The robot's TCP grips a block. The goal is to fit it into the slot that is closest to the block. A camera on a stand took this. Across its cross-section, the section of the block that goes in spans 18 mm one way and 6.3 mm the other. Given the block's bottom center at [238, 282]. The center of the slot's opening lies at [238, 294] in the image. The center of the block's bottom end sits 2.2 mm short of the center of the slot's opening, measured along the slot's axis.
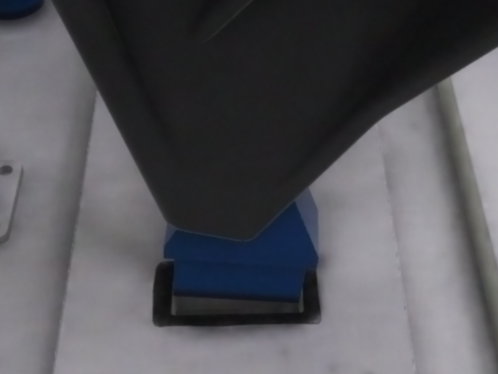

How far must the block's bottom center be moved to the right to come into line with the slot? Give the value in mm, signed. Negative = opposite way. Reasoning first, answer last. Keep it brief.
Bottom at [238, 282], slot at [238, 294]
Gap along the axis ≈ 2.2 mm
Pushed straight in, it lands at [238, 291]
Its miss has a component of 0.2 px to the left
Scale that way ≈ 6.84 px/mm
Offset = 0.2 / 6.84 = 0.0 mm
Answer: 0.0
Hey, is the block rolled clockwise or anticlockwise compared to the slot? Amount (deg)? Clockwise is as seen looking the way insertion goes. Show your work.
Across its bottom, its midline runs from [175, 278] to [299, 286]
Matched to the slot, that would run from [174, 280] to [299, 283]
So it's rolled about 3° clockwise
Answer: Clockwise, 3°
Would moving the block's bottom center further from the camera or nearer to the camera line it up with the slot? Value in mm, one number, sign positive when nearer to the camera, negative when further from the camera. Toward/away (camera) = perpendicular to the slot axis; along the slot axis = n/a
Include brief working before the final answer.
Bottom at [238, 282], slot at [238, 294]
Gap along the axis ≈ 2.2 mm
Pushed straight in, it lands at [238, 291]
Its miss has a component of 2.8 px further from the camera
Scale that way ≈ 5.41 px/mm
Offset = 2.8 / 5.41 = 0.5 mm
Answer: 0.5
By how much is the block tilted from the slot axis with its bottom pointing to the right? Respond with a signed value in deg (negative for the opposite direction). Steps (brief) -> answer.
Bottom at [238, 282]
10 mm back along its center line: [242, 238]
If it were straight, that would be at [238, 238]
The difference has a component of 4.9 px to the right
At about 7.31 px/mm, that's 4.9 / 7.31 = 0.7 mm
Its upper end leans asin(0.7 / 10) = 4° that way, so its bottom points to the left
Answer: -4
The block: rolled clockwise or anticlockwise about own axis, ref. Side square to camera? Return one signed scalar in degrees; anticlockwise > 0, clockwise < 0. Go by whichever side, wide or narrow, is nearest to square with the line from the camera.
2
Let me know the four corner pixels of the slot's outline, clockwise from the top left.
[173, 275], [302, 273], [304, 312], [170, 315]
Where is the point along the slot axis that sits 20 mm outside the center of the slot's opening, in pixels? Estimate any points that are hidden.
[238, 203]
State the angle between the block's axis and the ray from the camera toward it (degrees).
38°
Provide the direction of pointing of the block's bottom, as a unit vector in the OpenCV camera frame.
[-0.20, 0.67, 0.71]
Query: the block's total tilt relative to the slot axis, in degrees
4°
